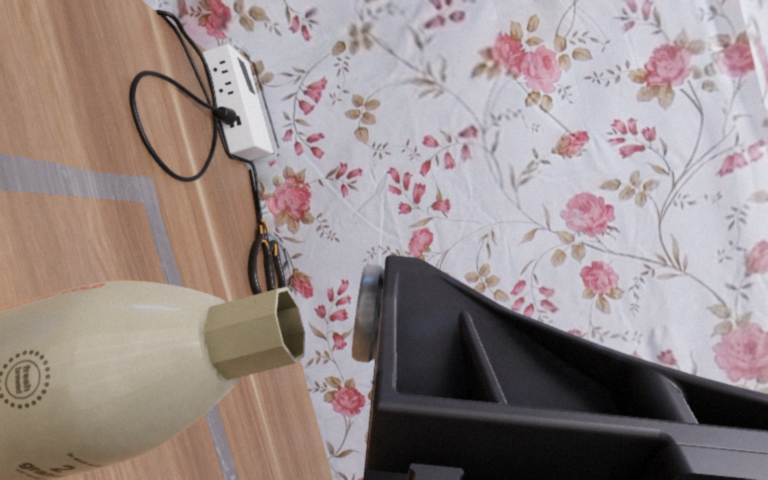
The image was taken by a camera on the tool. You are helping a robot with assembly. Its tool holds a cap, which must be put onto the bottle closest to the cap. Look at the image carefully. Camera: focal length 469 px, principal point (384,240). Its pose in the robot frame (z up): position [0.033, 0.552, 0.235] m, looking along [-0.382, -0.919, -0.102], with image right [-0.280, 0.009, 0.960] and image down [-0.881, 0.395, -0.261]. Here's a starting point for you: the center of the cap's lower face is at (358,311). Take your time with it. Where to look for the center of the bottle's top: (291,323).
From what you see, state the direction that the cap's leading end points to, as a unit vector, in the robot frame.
[0.38, -0.07, -0.92]
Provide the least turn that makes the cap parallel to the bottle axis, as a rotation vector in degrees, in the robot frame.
[4, 22, 0]
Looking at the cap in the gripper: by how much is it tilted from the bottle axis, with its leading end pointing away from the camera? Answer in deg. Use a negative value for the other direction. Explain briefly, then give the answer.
If it were straight, the cap would be seen about 79° from end-on
It's seen about 87° from end-on
Its back end leans 87 - 79 = 8° farther from the camera, so its leading end points closer to the camera
So: -8
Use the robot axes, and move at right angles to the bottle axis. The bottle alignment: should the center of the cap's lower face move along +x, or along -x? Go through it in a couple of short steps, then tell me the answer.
Move down in the image ≈ -1.6 mm, along [-0.87, 0.50, 0.00]
Move farther from the camera ≈ 0.1 mm, along [-0.50, -0.87, 0.00]
x: -1.6 × -0.87 + 0.1 × -0.5 = 1.3 mm
So: +x
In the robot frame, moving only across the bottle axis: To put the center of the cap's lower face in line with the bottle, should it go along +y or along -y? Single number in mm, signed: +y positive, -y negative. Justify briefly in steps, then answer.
Move down in the image ≈ -1.6 mm, along [-0.87, 0.50, 0.00]
Move farther from the camera ≈ 0.1 mm, along [-0.50, -0.87, 0.00]
y: -1.6 × 0.5 + 0.1 × -0.87 = -0.9 mm
So: -0.9
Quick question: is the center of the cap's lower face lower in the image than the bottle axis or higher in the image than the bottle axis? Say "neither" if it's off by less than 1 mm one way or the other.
Lower
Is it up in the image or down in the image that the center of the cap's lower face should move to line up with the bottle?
Up
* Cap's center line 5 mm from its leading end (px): (372,313)
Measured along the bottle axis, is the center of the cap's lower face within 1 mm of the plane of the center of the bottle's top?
No
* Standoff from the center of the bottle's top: 24.4 mm
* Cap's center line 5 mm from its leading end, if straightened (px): (372,307)
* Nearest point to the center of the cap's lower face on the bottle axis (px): (357,306)
